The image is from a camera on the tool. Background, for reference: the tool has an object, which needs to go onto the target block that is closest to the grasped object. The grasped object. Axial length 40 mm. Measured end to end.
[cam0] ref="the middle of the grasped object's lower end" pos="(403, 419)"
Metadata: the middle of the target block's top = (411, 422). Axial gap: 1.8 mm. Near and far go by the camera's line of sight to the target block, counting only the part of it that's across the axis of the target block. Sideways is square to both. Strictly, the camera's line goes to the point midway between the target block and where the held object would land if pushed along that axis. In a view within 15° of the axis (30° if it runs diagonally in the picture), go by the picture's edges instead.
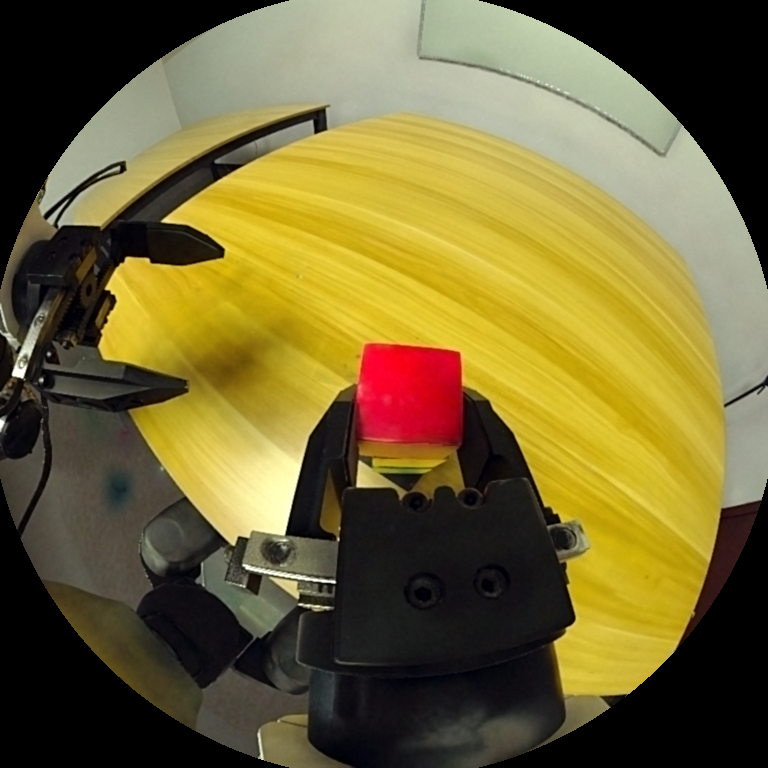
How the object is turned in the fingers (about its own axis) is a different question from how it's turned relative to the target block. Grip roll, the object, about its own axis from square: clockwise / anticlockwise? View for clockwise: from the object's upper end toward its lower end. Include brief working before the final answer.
Across its lower end, its midline runs from (363, 416) to (441, 423)
Square in the fingers, that would run from (363, 419) to (441, 419)
So it's rolled about 5° clockwise
Answer: clockwise
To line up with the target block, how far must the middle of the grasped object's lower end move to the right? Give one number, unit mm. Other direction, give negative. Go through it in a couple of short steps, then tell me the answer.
Lower end at (403, 419), target block at (411, 422)
Gap along the axis ≈ 1.8 mm
Pushed straight on, it lands at (402, 420)
Its miss has a component of 9.0 px to the left
Scale that way ≈ 1.97 px/mm
Offset = 9.0 / 1.97 = 4.6 mm
Answer: 4.6
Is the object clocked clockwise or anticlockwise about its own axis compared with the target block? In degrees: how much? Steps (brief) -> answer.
Across its lower end, its midline runs from (363, 416) to (441, 423)
Matched to the target block, that would run from (363, 419) to (441, 420)
So it's rolled about 4° clockwise
Answer: clockwise, 4°
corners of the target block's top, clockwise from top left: (374, 386), (446, 388), (450, 460), (372, 459)
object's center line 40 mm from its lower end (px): (412, 391)
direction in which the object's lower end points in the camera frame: [-0.02, 0.38, 0.92]
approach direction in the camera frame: [-0.04, 0.39, 0.92]
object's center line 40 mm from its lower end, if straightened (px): (414, 390)
